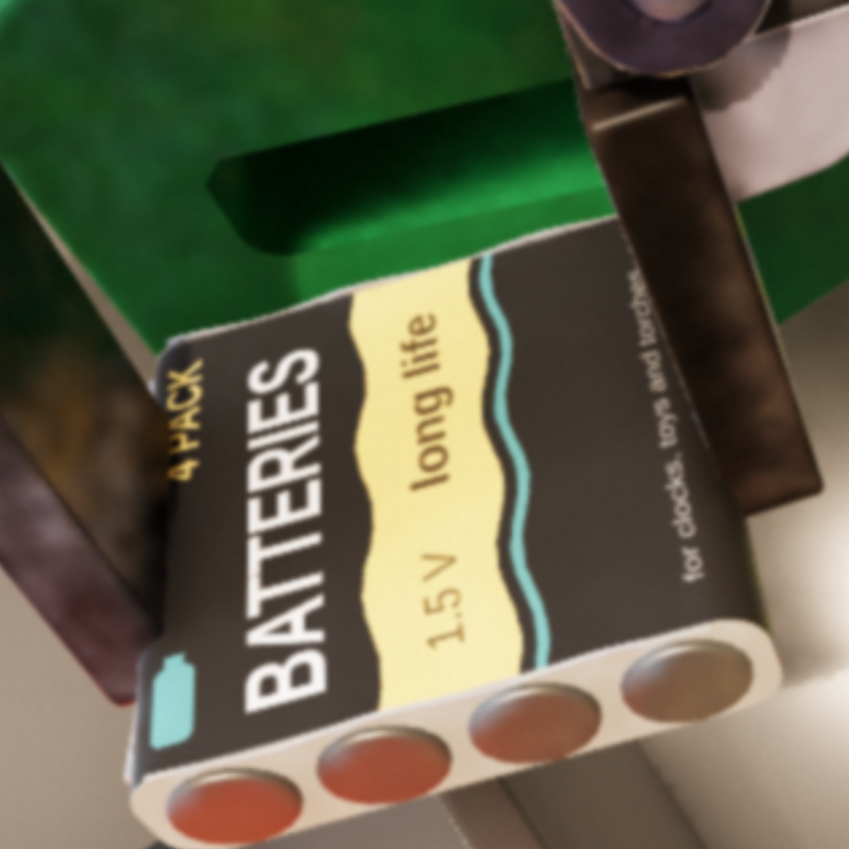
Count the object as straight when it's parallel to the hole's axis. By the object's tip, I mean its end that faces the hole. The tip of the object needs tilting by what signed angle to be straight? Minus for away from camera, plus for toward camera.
+7°

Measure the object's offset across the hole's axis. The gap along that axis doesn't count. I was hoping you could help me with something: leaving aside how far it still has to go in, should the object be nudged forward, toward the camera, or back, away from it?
forward

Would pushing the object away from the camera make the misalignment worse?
Yes

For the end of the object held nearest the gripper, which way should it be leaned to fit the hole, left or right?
left

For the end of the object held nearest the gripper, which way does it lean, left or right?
right

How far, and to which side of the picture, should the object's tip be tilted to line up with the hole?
3° to the right

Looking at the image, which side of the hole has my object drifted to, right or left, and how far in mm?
Left, 5.2 mm
